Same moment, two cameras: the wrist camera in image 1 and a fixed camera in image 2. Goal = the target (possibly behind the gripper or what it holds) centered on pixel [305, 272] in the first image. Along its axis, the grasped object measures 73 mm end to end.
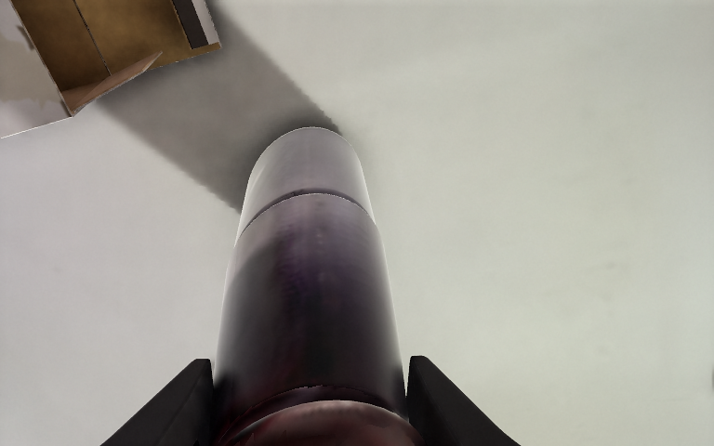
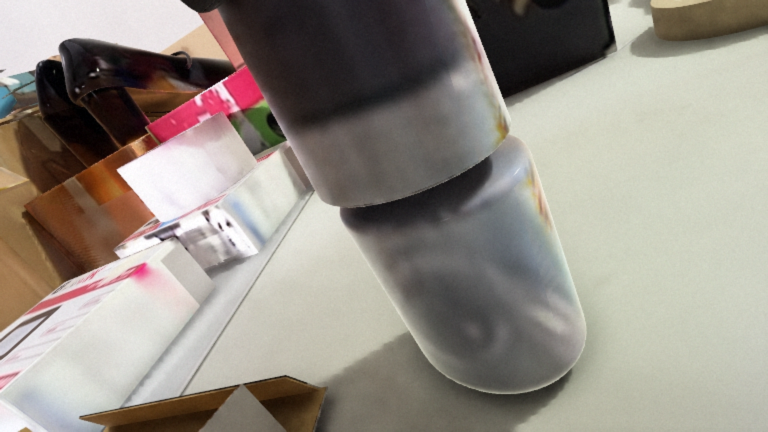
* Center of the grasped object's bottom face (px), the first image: [305, 277]
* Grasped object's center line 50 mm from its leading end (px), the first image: [307, 434]
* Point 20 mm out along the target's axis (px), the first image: [305, 318]
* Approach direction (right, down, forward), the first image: [-0.08, -0.48, 0.87]
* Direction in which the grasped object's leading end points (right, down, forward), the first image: [-0.09, -0.49, 0.87]
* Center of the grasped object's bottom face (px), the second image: [404, 155]
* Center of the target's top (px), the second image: [421, 174]
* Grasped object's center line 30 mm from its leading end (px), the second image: [338, 18]
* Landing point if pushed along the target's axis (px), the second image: [414, 176]
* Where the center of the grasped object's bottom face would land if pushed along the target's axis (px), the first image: [305, 266]
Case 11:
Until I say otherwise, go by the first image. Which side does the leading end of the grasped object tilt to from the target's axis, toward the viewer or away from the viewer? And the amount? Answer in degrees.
Toward, 1°
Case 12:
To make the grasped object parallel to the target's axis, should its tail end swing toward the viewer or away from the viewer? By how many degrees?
Toward, 1°
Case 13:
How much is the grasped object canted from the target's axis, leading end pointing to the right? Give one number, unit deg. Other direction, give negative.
0
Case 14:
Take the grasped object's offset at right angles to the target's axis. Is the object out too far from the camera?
No
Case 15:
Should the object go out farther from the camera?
Yes
